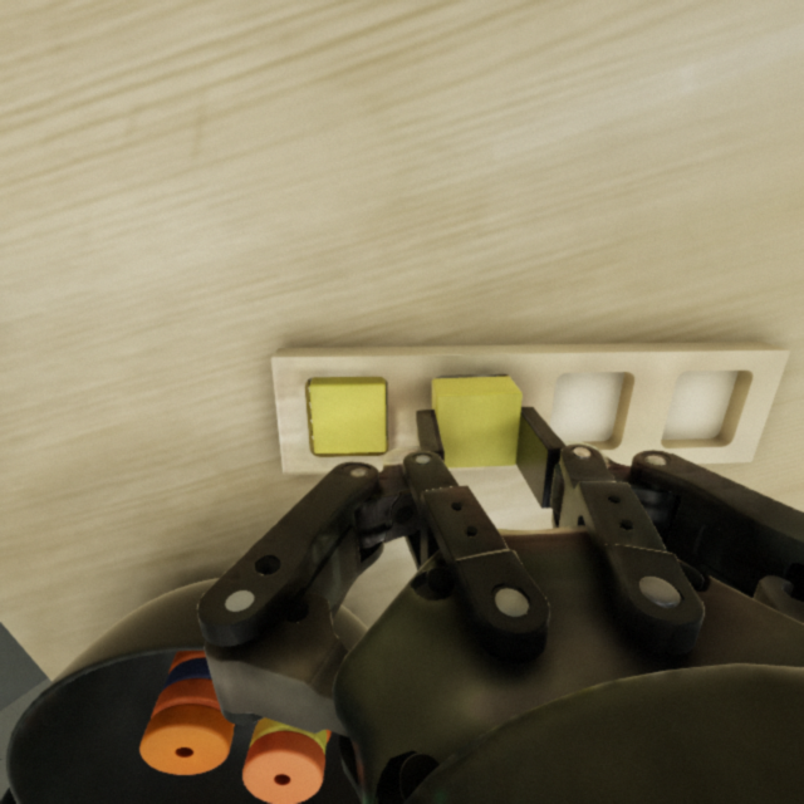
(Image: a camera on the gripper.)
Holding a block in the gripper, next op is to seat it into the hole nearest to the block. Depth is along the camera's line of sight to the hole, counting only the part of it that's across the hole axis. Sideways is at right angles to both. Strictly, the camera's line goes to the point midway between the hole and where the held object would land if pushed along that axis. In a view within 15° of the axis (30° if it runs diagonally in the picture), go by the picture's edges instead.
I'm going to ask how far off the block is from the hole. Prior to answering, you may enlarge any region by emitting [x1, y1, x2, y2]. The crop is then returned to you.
[380, 290, 560, 470]
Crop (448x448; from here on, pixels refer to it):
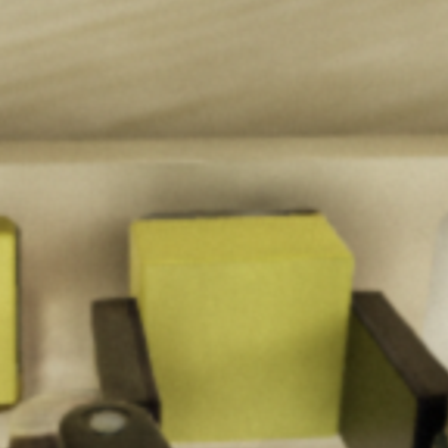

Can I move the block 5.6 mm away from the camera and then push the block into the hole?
Yes. It's already straight, so go ahead.

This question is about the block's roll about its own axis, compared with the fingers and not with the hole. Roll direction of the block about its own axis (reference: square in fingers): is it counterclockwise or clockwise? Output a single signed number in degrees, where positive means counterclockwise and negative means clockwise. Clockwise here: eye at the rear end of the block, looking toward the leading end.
-0.3

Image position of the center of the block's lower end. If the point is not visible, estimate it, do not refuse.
[223, 304]

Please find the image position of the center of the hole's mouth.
[226, 312]

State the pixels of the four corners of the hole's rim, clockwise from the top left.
[131, 212], [334, 208], [314, 405], [125, 410]

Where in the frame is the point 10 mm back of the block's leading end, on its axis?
[234, 332]

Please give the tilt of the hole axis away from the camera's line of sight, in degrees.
26.8

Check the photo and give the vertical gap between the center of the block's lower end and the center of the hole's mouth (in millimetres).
7.8

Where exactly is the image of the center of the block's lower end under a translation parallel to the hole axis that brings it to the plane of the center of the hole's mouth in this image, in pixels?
[214, 285]

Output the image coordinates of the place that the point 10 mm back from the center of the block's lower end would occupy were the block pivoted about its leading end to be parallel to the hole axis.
[236, 330]
